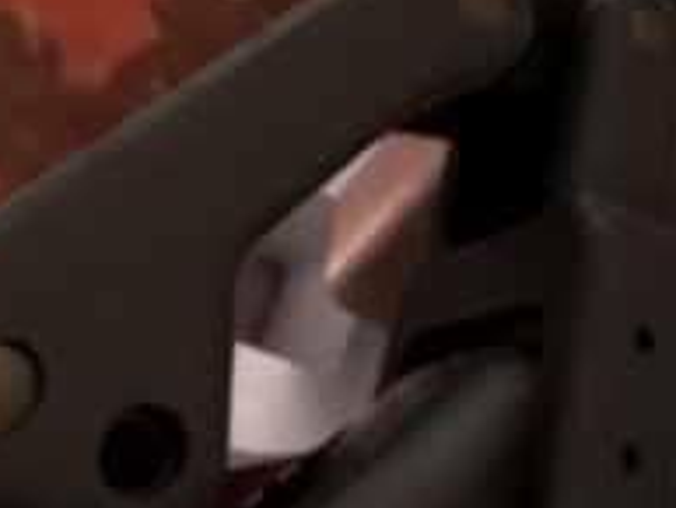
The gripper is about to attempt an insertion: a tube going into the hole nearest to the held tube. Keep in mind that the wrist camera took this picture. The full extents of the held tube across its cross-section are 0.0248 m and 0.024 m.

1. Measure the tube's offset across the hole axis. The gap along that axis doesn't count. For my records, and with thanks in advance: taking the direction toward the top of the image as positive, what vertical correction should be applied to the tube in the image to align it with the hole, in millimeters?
+7 mm

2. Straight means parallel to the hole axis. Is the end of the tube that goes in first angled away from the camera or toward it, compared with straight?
toward

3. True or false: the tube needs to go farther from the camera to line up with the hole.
False

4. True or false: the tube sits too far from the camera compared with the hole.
True

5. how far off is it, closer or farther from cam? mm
farther, 12 mm

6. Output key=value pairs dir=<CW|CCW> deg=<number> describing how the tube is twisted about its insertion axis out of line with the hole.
dir=CW deg=2

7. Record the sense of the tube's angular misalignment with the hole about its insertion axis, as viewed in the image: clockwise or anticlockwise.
clockwise

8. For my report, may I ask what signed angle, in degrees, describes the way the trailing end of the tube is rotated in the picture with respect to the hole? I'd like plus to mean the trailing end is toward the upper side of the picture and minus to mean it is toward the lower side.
+19°

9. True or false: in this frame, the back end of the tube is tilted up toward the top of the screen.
True

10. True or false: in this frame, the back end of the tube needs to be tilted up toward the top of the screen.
False
